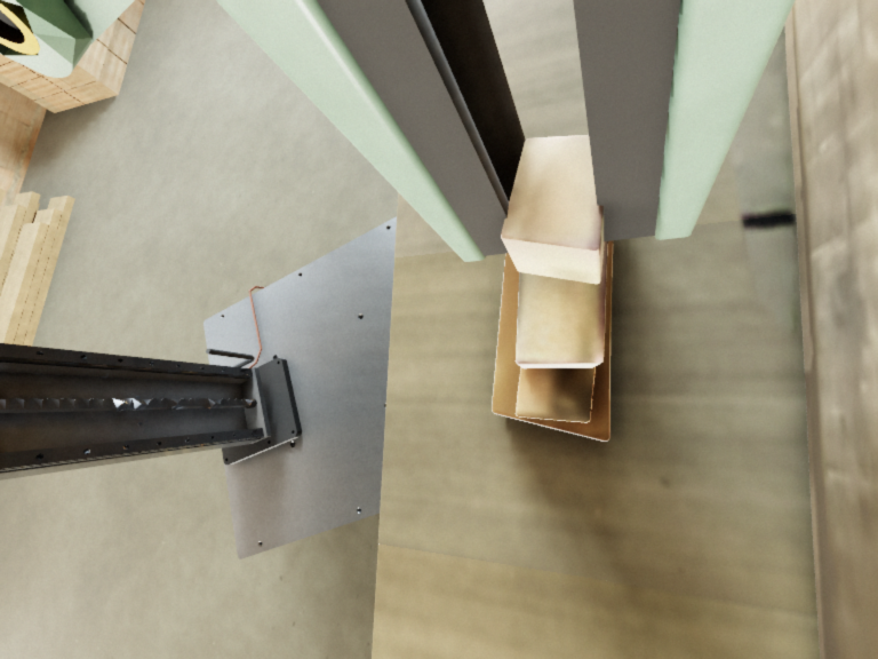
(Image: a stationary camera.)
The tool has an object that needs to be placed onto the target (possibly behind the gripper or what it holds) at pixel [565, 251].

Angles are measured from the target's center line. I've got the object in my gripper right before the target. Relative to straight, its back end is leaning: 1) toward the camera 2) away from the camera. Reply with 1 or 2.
2
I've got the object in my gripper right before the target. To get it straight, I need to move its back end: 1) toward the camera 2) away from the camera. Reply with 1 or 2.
1
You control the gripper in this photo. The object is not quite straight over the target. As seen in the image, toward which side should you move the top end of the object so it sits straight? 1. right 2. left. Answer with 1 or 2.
1
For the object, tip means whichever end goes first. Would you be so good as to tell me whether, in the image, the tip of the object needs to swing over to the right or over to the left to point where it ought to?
It needs to swing 10° over to the left.
